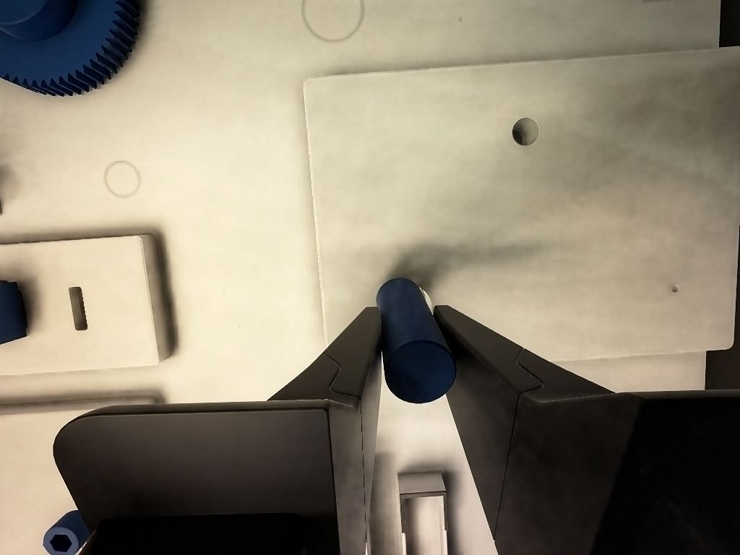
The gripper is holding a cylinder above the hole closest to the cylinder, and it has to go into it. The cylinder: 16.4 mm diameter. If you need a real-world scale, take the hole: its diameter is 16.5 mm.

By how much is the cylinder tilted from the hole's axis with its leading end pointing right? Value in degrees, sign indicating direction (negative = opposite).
-1
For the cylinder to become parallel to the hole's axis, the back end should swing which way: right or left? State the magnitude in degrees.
left, 1°
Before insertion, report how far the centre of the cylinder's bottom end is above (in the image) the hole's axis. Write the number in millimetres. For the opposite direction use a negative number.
3.6
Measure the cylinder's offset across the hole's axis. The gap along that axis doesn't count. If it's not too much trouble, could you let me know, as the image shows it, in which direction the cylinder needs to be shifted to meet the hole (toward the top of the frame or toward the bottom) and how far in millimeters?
Toward the bottom of the frame, 3.6 mm
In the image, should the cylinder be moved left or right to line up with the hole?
Right
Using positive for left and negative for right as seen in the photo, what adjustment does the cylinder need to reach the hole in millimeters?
-3.5 mm
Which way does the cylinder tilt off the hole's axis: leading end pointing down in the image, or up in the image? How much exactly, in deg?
up, 10°
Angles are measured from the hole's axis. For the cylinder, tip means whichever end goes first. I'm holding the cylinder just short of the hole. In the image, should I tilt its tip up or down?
Down
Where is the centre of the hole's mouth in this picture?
[408, 308]
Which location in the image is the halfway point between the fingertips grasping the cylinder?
[401, 322]
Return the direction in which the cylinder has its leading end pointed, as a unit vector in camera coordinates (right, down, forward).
[-0.02, -0.29, 0.96]
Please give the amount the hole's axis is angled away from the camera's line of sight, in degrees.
13°
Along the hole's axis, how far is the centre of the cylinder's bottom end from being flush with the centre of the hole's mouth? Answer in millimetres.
Can't tell exactly from nearly end-on: probably 0 to 7 mm. A side view would help.
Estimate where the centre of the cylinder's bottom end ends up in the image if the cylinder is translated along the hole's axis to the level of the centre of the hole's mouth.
[398, 298]
